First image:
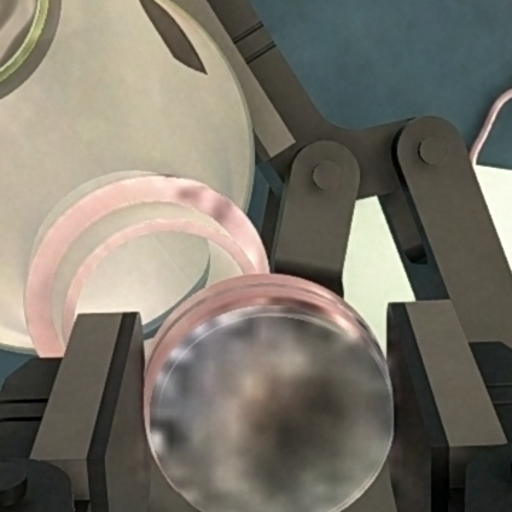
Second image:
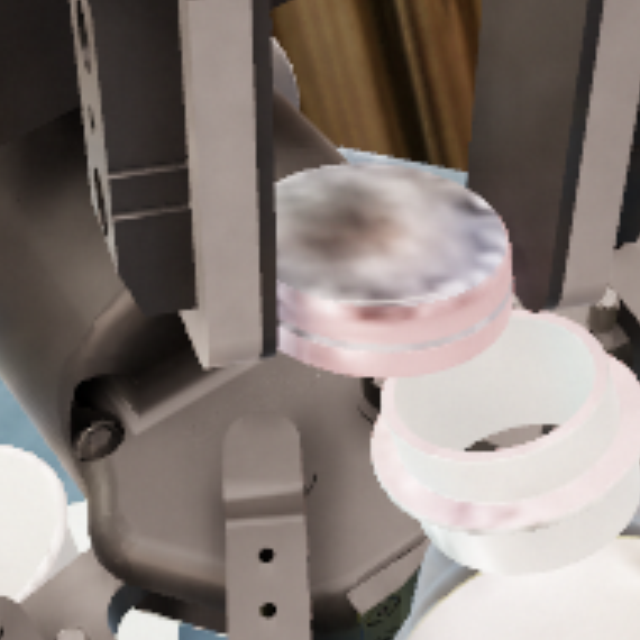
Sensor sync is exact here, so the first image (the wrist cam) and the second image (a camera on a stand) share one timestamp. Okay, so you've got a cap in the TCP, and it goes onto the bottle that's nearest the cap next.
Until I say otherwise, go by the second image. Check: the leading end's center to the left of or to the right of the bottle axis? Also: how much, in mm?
left, 9.8 mm

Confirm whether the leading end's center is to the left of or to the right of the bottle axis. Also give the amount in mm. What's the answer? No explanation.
left, 9.8 mm

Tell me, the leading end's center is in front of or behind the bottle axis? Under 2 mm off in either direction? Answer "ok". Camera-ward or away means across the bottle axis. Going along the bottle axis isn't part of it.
behind

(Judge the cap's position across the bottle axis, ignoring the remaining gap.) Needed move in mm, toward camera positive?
3.6 mm

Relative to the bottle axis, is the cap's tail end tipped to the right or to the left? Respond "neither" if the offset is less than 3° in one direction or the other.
right

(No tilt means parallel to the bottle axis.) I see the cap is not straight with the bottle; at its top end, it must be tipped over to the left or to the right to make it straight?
It must be tipped to the left.
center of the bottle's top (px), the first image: [165, 317]
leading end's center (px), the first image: [265, 390]
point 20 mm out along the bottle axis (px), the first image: [204, 385]
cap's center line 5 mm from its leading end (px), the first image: [265, 407]
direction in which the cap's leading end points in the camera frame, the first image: [0.03, -0.28, 0.96]
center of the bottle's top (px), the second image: [492, 379]
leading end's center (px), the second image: [376, 294]
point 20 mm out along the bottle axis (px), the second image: [459, 228]
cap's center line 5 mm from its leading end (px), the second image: [378, 254]
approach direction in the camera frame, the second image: [0.21, 0.74, 0.63]
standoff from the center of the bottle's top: 12.1 mm
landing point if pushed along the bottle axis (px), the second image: [400, 380]
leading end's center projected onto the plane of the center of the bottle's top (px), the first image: [238, 349]

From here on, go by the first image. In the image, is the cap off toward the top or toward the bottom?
Bottom

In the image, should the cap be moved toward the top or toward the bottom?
Top
